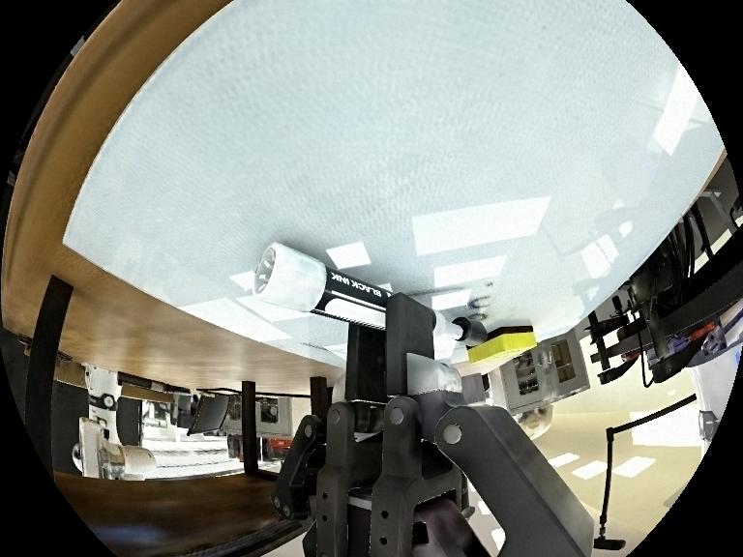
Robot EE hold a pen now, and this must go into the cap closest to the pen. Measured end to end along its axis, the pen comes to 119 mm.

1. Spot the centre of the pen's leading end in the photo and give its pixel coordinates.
(456, 332)
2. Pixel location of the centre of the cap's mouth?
(460, 328)
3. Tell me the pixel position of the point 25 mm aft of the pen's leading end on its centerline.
(435, 326)
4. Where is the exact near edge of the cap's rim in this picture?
(467, 331)
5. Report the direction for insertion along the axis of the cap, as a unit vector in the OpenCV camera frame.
[0.69, 0.29, 0.66]
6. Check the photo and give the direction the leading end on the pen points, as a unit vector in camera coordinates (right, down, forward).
[0.70, 0.30, 0.65]
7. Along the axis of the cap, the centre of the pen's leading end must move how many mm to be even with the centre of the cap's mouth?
3.0 mm
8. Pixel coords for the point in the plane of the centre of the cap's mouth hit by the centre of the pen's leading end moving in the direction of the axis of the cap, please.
(458, 333)
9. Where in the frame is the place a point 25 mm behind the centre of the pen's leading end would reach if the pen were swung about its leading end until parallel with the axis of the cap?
(436, 326)
